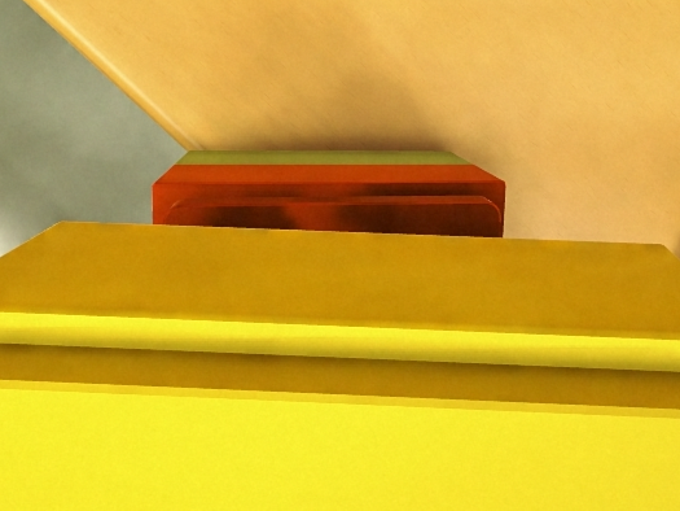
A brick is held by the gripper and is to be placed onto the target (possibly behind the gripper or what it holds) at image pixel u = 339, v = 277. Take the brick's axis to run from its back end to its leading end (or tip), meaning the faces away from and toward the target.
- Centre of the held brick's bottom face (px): (356, 367)
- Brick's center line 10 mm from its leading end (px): (347, 429)
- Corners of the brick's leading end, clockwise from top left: (58, 219), (665, 242), (630, 503), (82, 477)
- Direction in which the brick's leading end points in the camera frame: [0.03, -0.20, 0.98]
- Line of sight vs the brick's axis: 33°
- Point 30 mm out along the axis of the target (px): (361, 363)
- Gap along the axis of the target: 38 mm
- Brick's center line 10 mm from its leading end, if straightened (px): (369, 421)
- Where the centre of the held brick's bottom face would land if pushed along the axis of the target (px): (330, 255)
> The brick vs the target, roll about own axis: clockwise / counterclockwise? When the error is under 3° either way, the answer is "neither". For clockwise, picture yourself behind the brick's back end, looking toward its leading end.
neither
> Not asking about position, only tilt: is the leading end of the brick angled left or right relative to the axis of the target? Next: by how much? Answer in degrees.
13° right
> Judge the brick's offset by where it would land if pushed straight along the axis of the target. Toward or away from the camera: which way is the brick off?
Toward the camera
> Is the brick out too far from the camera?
No
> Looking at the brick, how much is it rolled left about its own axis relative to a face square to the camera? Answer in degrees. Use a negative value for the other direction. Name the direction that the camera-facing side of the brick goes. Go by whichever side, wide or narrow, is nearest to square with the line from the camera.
7
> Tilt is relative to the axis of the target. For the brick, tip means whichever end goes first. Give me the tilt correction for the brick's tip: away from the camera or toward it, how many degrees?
Away from the camera, 2°
